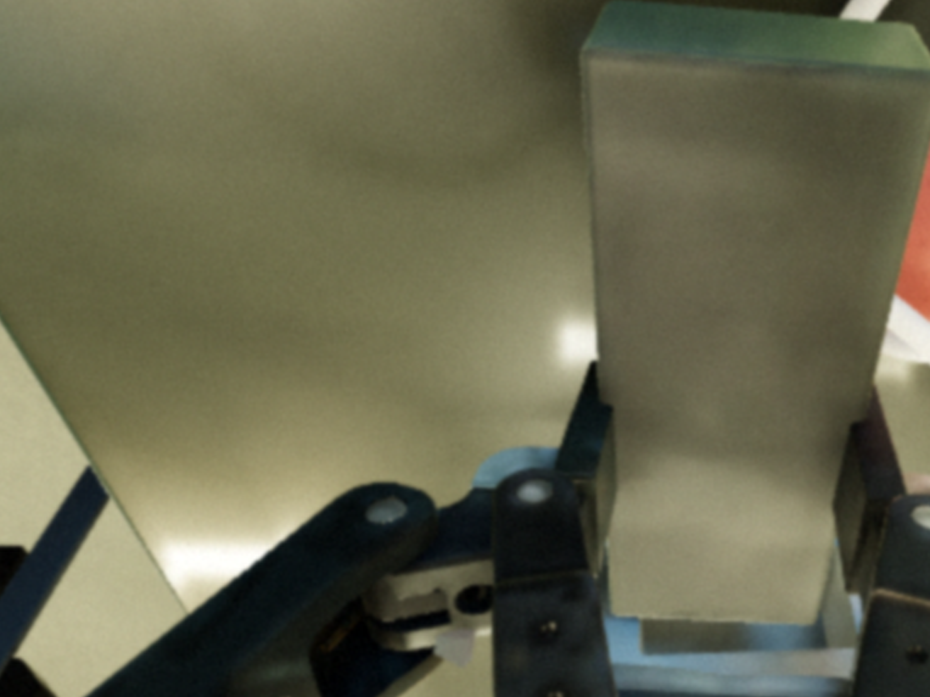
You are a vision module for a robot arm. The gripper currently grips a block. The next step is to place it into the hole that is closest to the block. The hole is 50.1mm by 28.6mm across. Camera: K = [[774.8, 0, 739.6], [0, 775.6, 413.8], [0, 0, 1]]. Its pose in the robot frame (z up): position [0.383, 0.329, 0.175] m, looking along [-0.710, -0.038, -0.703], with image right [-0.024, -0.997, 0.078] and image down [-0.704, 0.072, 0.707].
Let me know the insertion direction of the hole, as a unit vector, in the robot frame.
[-1.00, 0.10, 0.00]
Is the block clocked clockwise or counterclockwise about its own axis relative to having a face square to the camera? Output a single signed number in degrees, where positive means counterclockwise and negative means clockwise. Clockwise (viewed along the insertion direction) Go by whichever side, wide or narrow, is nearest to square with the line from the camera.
+3
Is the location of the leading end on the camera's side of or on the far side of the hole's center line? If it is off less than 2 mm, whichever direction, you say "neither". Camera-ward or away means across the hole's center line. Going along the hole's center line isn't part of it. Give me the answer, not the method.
far side
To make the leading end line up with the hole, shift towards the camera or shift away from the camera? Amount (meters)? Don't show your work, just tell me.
towards, 0.0032 m
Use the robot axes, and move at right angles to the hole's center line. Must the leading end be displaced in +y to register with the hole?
no
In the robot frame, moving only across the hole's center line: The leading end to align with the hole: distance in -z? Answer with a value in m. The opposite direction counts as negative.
-0.0045
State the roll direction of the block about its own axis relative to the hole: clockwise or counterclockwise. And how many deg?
clockwise, 5 deg
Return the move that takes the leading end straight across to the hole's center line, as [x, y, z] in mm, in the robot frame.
[-0.7, -7.1, 4.5]
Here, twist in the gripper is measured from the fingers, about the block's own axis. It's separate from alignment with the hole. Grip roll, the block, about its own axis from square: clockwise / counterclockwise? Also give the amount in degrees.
counterclockwise, 1 deg
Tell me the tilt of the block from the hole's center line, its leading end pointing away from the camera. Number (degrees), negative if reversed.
-4
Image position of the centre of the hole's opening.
(745, 596)
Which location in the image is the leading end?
(715, 577)
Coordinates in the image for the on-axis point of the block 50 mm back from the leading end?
(729, 420)
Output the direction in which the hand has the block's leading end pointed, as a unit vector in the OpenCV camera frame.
[-0.08, 0.76, 0.65]
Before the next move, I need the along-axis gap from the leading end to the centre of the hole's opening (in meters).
0.0013 m
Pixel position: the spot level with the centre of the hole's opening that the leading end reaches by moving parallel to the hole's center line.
(715, 580)
